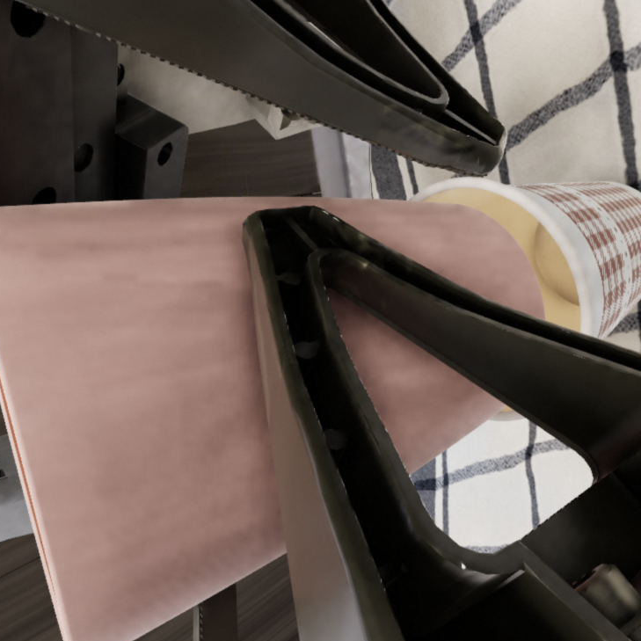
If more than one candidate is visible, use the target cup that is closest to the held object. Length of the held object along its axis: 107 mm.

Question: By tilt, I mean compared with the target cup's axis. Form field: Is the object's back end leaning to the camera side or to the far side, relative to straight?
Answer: The back end leans 3° to the far side.
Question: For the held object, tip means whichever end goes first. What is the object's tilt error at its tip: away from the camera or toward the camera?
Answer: The tip is off by 3° toward the camera.
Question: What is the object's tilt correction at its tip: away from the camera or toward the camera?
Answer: The tip needs 3° away from the camera.
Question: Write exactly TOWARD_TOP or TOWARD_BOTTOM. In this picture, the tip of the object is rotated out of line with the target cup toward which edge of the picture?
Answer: TOWARD_BOTTOM
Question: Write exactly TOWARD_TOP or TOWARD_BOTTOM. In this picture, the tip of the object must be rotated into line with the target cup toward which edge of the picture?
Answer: TOWARD_TOP
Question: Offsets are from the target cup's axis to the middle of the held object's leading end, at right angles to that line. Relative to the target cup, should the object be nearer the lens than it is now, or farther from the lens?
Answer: Farther
